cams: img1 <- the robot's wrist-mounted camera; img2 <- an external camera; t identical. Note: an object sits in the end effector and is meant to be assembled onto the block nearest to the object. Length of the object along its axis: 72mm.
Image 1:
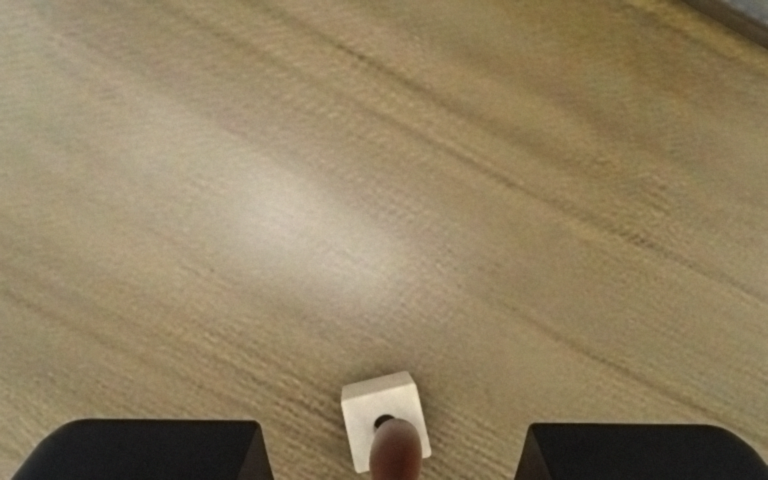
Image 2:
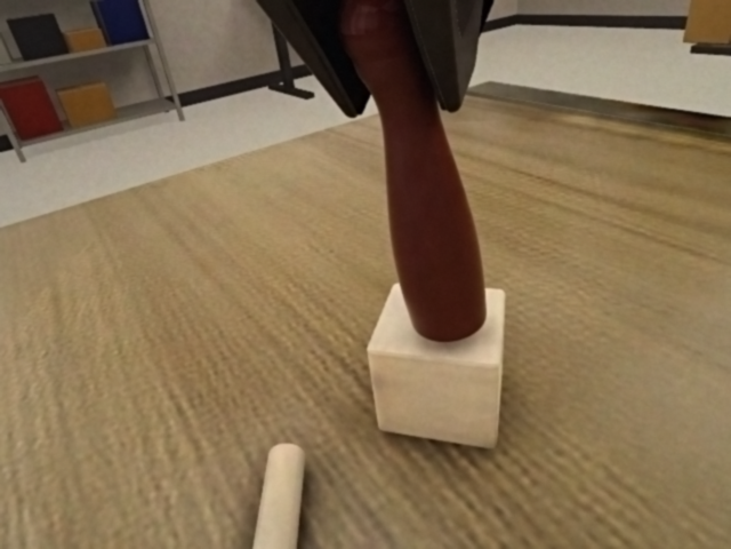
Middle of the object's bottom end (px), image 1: (397, 440)
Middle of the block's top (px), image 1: (386, 428)
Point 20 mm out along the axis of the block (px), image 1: (390, 445)
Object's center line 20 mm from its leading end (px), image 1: (397, 461)
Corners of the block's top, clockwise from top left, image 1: (340, 400), (416, 382), (432, 456), (356, 476)
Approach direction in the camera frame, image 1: [-0.07, 0.07, 1.00]
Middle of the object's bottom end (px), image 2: (448, 318)
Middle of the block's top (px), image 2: (439, 316)
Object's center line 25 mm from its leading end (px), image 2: (433, 225)
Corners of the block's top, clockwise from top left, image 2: (393, 280), (506, 287), (499, 364), (364, 350)
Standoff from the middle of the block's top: 3.0 mm
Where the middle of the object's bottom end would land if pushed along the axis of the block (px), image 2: (449, 329)
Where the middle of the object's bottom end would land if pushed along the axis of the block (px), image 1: (396, 438)
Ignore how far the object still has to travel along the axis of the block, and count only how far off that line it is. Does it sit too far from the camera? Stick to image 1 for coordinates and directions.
Yes.
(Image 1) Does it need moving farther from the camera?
No.
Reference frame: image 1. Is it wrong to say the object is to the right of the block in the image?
No
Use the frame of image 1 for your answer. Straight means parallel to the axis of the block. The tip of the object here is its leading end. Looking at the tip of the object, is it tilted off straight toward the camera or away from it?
Toward
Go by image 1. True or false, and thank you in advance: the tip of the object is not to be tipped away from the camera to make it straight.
False
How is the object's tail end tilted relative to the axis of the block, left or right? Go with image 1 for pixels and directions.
Left
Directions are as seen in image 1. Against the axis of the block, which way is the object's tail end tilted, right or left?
Left
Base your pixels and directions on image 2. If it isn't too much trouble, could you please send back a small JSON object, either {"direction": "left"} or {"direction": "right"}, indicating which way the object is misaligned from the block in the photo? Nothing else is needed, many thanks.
{"direction": "right"}
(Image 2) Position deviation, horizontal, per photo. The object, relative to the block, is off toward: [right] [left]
Right
